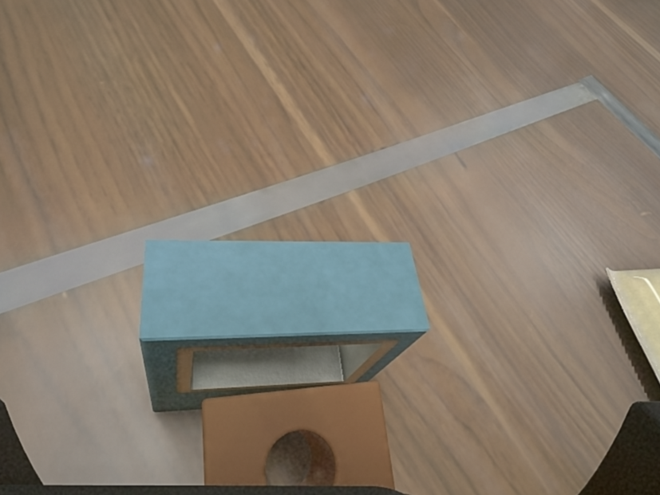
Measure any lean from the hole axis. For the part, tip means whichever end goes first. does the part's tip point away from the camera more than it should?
no
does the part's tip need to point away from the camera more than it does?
yes
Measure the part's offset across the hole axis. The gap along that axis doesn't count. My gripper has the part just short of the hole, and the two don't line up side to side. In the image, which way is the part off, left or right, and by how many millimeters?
Right, 1 mm
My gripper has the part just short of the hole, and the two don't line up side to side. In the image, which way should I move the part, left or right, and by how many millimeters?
Left, 1 mm
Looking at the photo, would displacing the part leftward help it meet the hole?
Yes
